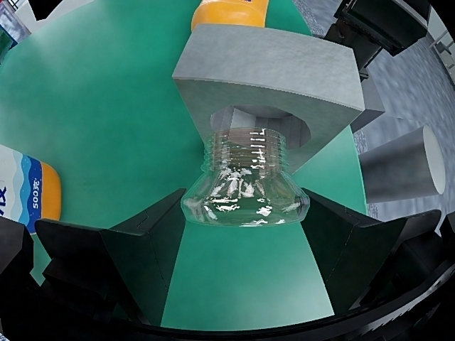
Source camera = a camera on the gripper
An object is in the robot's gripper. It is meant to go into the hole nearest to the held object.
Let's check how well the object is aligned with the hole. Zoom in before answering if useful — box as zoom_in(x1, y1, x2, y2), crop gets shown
zoom_in(120, 60, 340, 280)
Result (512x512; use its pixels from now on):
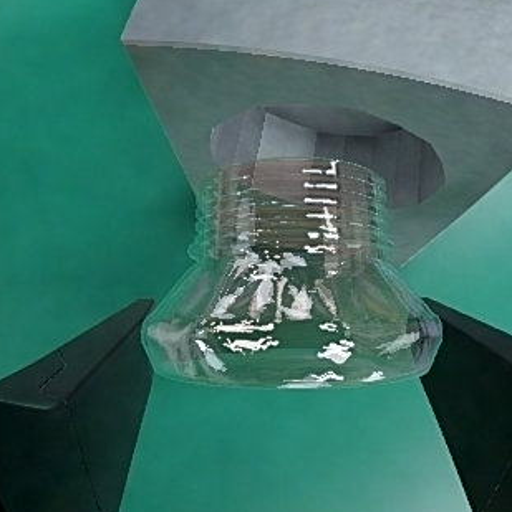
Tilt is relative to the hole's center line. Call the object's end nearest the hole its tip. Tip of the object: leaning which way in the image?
Left
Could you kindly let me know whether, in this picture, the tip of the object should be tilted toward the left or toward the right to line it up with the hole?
The tip should be tilted toward the right.
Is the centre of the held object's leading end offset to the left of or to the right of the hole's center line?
Left
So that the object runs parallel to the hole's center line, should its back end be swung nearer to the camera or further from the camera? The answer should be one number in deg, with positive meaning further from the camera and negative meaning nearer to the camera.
-5
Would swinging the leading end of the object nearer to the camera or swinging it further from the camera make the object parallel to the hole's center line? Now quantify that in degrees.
5 degrees further
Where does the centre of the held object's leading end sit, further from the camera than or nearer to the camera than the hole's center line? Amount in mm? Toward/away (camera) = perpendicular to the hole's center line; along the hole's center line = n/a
1 mm further
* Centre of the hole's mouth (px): (325, 168)
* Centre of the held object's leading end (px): (290, 188)
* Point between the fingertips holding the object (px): (278, 319)
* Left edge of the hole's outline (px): (208, 150)
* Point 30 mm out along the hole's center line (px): (305, 293)
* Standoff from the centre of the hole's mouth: 6 mm
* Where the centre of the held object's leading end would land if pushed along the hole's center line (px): (294, 165)
